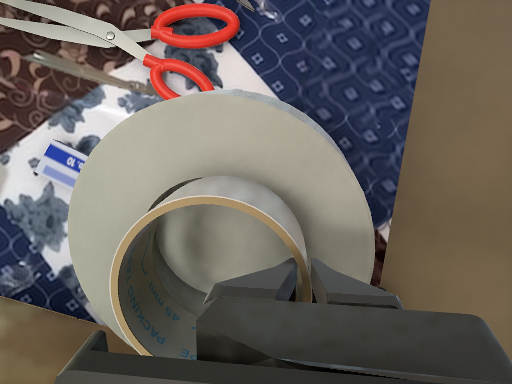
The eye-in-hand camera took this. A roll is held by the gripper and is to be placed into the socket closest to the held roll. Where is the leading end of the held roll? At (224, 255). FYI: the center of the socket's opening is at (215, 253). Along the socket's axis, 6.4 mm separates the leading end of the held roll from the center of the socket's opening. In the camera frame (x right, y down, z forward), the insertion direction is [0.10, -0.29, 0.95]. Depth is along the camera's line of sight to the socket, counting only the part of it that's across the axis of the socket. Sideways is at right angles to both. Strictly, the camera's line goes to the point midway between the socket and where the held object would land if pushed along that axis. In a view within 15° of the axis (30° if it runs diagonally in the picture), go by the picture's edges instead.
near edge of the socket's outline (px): (244, 183)
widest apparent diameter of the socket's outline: 159 px
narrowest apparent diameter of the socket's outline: 142 px
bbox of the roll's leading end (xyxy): [146, 176, 305, 327]
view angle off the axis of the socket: 28 degrees
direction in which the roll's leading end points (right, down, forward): [0.06, -0.21, 0.98]
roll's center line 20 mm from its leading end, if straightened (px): (217, 273)
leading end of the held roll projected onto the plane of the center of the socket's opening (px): (226, 249)
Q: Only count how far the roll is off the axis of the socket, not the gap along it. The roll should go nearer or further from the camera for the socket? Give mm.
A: Further, 4.6 mm.
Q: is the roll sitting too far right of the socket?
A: yes
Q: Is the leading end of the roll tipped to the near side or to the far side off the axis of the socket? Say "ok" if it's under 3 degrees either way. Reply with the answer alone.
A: far side
